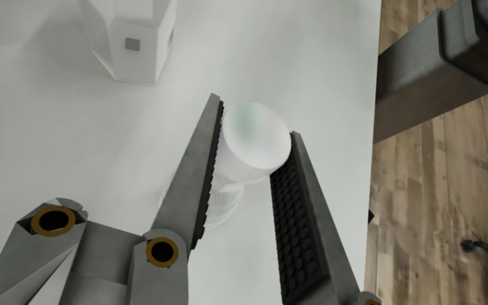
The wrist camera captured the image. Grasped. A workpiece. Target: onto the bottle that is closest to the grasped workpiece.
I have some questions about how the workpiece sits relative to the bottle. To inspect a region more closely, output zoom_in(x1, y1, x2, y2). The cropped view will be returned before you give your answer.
zoom_in(180, 110, 310, 240)
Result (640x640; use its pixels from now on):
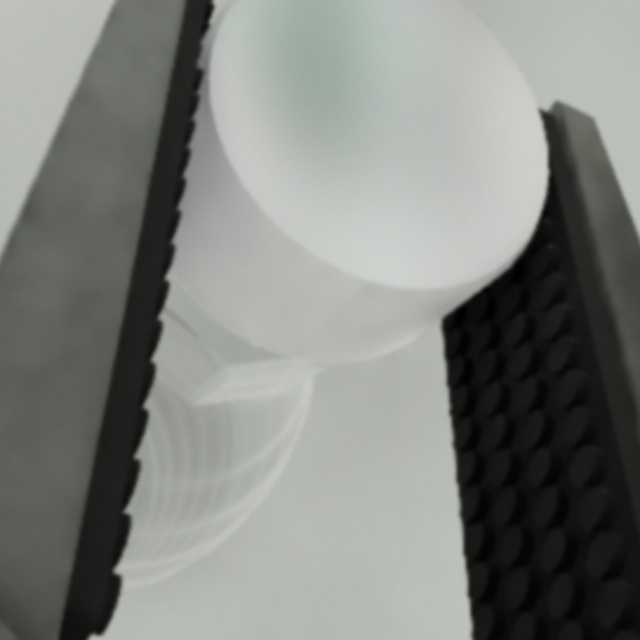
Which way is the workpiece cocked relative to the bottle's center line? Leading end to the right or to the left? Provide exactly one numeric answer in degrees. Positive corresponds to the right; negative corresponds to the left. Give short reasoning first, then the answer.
Leading end at (301, 206)
10 mm back along its center line: (345, 159)
If it were straight, that would be at (336, 172)
The difference has a component of 9.5 px to the right
At about 10.53 px/mm, that's 9.5 / 10.53 = 0.9 mm
Its rear end leans asin(0.9 / 10) = 5° that way, so its leading end points to the left
Answer: -5
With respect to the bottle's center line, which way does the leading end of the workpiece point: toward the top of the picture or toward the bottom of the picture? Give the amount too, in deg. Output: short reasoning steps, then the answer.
Leading end at (301, 206)
10 mm back along its center line: (345, 159)
If it were straight, that would be at (336, 172)
The difference has a component of 14.1 px toward the top of the picture
At about 10.35 px/mm, that's 14.1 / 10.35 = 1.4 mm
Its rear end leans asin(1.4 / 10) = 8° that way, so its leading end points toward the bottom of the picture
Answer: down, 8°
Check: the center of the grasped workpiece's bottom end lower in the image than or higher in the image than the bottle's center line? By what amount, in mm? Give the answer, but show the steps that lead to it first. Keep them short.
Leading end at (301, 206), bottle at (257, 250)
Gap along the axis ≈ 11.0 mm
Pushed straight on, it lands at (267, 239)
Its miss has a component of 12.2 px toward the top of the picture
Scale that way ≈ 9.19 px/mm
Offset = 12.2 / 9.19 = 1.3 mm
Answer: higher, 1.3 mm
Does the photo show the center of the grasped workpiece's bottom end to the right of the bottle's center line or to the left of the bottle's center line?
right
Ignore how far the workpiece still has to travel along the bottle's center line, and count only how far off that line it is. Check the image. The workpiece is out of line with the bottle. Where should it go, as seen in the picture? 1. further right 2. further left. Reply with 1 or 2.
2
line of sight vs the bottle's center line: 24°
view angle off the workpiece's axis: 36°
